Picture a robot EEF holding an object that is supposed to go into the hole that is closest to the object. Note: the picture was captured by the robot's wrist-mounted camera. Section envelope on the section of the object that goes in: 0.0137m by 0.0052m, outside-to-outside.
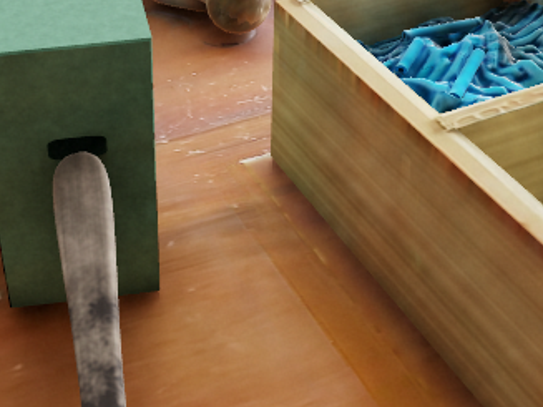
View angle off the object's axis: 45°
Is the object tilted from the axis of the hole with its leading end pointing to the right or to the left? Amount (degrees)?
1° right
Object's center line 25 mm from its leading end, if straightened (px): (86, 223)
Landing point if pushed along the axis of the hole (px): (76, 148)
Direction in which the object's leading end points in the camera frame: [-0.10, -0.73, 0.68]
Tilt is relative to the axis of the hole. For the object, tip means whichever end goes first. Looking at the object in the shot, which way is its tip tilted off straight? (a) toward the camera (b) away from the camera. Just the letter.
a
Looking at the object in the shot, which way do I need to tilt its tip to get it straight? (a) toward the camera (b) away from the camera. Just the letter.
b
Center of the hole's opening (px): (77, 147)
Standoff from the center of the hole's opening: 0.0041 m
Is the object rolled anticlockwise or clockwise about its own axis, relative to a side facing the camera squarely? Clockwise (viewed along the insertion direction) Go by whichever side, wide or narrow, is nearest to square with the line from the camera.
Anticlockwise
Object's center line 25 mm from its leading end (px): (86, 234)
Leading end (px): (78, 157)
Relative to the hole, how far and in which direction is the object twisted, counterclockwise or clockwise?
It's twisted 10° counterclockwise.
